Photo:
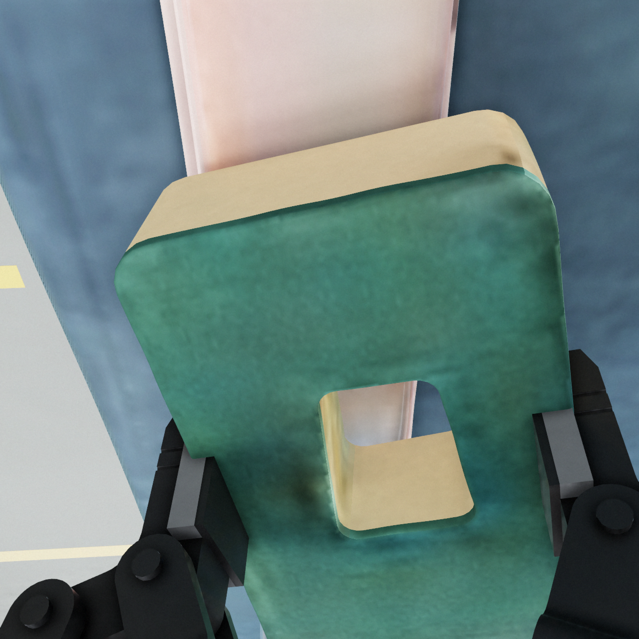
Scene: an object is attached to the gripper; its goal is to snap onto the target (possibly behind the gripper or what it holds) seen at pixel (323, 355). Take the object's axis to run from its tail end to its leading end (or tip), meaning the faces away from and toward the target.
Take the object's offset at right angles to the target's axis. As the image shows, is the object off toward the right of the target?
Yes
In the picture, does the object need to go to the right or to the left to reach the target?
It needs to go to the left.
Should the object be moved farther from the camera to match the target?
Yes
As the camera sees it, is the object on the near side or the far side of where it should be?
the near side
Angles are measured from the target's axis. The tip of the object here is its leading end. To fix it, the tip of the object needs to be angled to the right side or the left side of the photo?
It needs to be angled to the left side.
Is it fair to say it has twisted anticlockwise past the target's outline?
Yes
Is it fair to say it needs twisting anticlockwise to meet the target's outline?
No
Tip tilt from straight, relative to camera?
10° away from the camera.
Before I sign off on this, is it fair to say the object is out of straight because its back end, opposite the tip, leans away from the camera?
No
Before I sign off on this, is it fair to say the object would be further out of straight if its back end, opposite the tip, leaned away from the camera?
No
